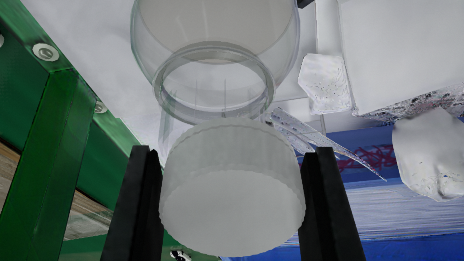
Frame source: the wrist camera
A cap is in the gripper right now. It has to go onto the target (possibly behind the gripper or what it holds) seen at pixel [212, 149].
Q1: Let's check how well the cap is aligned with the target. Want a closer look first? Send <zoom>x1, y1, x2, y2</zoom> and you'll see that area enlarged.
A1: <zoom>80, 11, 330, 261</zoom>
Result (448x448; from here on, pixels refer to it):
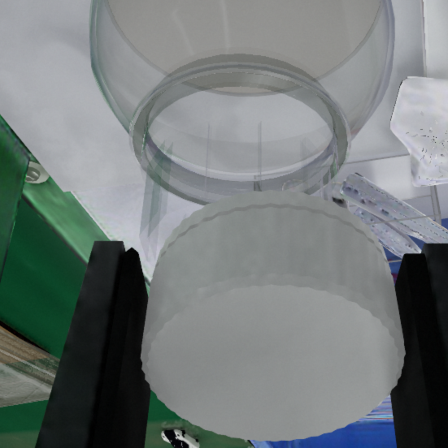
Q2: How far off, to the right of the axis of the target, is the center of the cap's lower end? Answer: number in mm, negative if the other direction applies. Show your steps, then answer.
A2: Leading end at [271, 280], target at [238, 248]
Gap along the axis ≈ 6.0 mm
Pushed straight on, it lands at [271, 249]
Its miss has a component of 33.5 px to the right
Scale that way ≈ 5.89 px/mm
Offset = 33.5 / 5.89 = 5.7 mm
Answer: 5.7
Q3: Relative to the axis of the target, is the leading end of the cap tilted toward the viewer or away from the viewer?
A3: away
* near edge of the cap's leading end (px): [274, 188]
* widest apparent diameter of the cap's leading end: 233 px
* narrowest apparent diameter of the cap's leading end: 165 px
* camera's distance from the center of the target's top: 11.6 cm
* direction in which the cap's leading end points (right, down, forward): [-0.01, -0.64, 0.77]
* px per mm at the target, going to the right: 5.9
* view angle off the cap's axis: 45°
